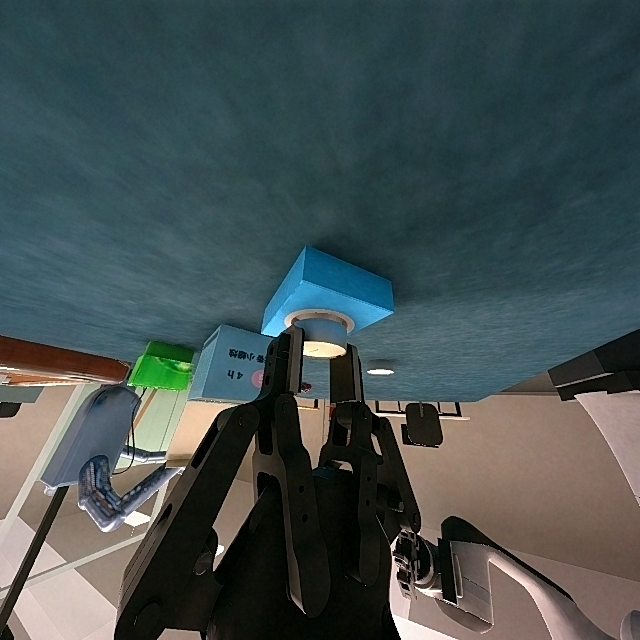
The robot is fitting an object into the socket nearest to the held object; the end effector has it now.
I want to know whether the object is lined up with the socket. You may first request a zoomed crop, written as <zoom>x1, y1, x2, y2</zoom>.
<zoom>270, 260, 390, 380</zoom>
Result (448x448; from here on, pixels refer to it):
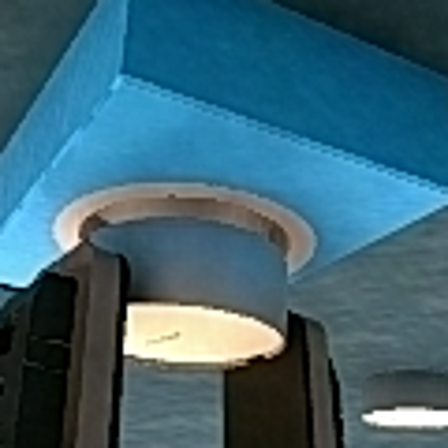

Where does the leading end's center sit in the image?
x=183, y=260

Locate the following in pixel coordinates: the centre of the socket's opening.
x=184, y=244

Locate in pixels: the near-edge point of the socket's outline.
x=187, y=196

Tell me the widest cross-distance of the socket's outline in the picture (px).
211

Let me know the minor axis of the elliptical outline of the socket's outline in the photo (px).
86

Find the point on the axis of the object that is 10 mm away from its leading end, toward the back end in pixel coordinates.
x=179, y=312

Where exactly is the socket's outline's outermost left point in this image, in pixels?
x=78, y=237

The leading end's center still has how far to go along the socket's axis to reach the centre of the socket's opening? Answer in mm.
4.1 mm

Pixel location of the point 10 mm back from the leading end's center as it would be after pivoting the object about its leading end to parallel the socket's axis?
x=179, y=312

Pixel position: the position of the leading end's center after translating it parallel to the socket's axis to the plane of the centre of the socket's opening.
x=184, y=240

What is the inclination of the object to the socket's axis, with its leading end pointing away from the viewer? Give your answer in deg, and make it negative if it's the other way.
0

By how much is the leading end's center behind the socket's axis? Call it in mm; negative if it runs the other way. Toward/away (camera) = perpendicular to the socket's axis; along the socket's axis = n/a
-1.9
